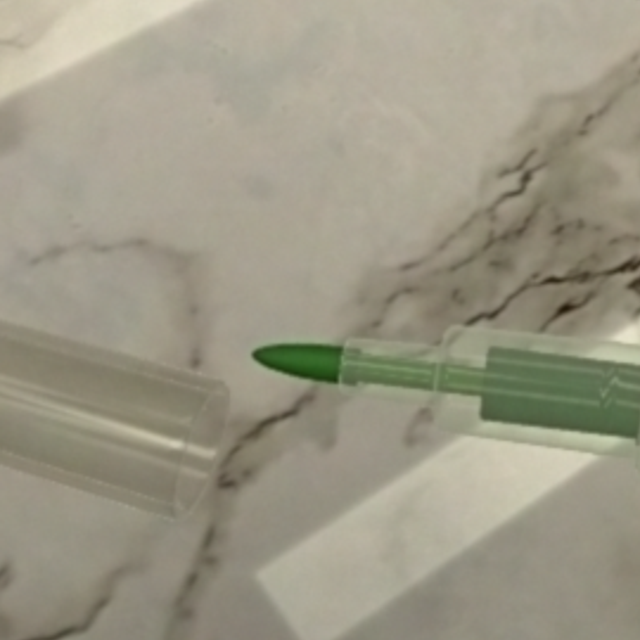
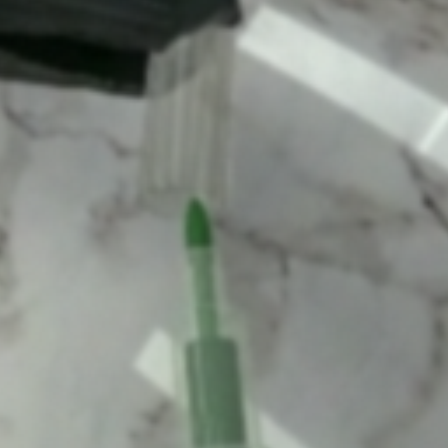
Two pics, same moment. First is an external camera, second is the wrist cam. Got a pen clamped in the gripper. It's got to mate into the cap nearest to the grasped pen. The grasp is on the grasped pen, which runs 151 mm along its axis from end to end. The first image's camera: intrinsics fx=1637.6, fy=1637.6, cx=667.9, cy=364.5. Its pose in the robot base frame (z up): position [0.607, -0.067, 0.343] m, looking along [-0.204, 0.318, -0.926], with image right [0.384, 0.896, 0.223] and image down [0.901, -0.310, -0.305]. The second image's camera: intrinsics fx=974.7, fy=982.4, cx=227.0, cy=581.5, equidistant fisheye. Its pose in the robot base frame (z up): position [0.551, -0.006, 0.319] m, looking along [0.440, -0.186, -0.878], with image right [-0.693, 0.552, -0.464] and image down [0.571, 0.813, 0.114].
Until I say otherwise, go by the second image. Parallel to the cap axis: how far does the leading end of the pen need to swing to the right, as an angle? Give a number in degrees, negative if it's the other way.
8.6
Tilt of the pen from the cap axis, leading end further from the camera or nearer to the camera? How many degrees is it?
further, 5.0°
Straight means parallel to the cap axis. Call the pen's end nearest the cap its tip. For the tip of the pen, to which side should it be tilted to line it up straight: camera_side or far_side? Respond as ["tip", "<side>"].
["tip", "camera_side"]
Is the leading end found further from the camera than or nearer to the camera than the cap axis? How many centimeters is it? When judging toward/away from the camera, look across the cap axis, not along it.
nearer, 0.9 cm
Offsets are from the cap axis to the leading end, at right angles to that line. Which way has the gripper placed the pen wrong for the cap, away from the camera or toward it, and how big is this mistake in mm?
Toward the camera, 9 mm.
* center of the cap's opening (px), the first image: (202, 451)
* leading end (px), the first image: (251, 354)
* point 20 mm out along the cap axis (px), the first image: (473, 530)
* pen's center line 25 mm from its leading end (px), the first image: (614, 399)
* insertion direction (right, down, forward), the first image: [-0.96, -0.28, -0.02]
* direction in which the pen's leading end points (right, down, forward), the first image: [-0.99, -0.12, -0.08]
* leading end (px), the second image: (194, 197)
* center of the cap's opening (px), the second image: (180, 204)
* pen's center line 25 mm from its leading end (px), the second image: (219, 435)
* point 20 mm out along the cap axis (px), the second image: (169, 379)
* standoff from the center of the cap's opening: 0.2 cm
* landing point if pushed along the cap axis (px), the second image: (195, 175)
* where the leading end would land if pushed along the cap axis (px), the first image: (217, 344)
